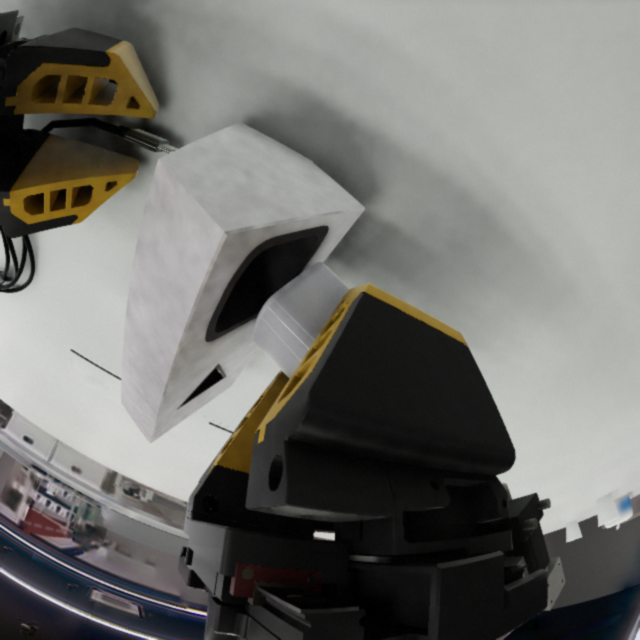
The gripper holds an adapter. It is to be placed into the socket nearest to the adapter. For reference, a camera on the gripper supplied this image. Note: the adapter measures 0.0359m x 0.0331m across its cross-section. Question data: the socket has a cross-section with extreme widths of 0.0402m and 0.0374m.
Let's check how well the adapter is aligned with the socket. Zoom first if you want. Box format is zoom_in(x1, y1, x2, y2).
zoom_in(90, 160, 320, 390)
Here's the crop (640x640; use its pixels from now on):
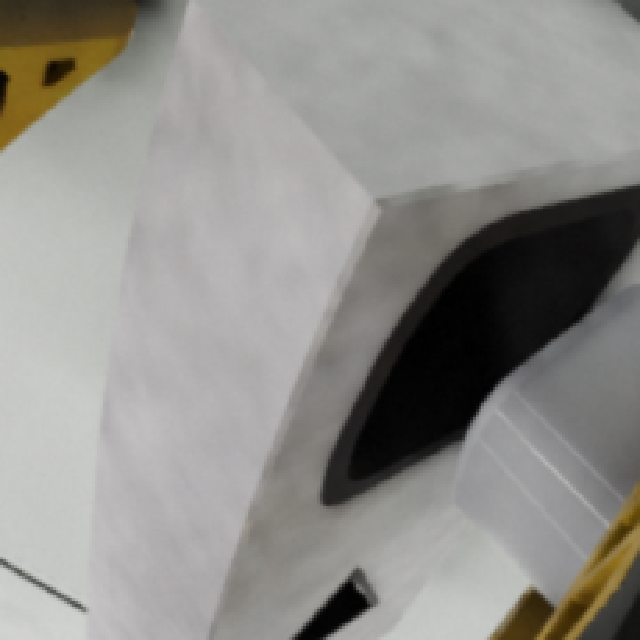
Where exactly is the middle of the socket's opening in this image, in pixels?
[491, 346]
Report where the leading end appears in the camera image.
[537, 390]
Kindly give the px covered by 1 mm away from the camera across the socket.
2.6
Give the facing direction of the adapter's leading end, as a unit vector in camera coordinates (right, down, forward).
[-0.70, -0.71, 0.08]
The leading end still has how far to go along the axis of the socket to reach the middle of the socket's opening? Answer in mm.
4 mm
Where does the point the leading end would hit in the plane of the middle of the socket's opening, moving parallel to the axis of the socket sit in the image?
[518, 370]
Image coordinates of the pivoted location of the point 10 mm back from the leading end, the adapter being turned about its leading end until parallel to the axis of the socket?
[586, 443]
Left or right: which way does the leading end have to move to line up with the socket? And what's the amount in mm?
0 mm
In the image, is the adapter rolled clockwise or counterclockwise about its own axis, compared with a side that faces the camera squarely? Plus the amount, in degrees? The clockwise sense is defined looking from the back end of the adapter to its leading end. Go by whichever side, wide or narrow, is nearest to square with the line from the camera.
29 degrees clockwise
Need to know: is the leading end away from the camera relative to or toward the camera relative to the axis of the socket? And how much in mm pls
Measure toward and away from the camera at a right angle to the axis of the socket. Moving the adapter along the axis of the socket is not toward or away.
16 mm away
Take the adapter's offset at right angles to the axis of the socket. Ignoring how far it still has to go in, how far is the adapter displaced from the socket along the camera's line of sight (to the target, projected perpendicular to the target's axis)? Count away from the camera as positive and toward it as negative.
+16 mm
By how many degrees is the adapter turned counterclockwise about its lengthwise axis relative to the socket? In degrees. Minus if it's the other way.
20
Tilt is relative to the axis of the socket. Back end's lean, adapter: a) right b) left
a
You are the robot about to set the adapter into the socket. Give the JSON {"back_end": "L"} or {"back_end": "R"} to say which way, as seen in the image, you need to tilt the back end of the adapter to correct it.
{"back_end": "L"}
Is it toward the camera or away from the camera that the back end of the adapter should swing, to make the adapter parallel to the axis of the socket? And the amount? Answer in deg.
2 degrees toward
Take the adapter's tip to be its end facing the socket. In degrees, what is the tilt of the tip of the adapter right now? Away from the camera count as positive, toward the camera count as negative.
-2°
